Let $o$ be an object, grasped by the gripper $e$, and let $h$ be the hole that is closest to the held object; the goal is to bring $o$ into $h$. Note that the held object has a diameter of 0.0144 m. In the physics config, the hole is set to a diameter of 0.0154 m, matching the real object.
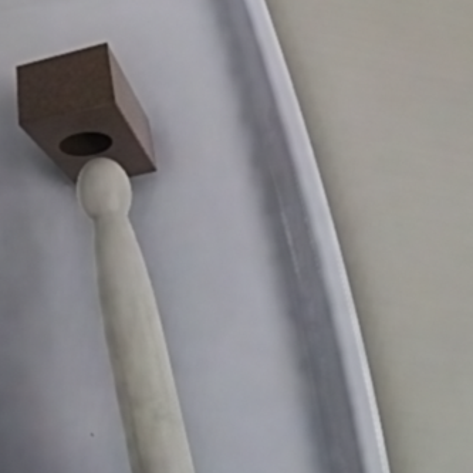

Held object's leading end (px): (97, 159)
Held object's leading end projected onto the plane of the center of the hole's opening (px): (95, 138)
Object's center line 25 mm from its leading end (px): (114, 244)
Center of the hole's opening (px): (85, 144)
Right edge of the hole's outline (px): (112, 141)
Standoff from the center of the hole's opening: 6.6 mm
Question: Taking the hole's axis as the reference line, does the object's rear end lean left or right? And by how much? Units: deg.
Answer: 4.2° right
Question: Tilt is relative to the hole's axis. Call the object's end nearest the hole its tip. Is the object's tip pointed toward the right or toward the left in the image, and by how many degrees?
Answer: Toward the left, 4.2°
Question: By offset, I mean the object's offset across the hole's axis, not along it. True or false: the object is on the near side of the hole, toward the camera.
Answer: True
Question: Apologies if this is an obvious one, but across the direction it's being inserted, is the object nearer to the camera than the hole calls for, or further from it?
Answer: nearer
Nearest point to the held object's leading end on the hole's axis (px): (88, 165)
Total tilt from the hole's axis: 4.3°
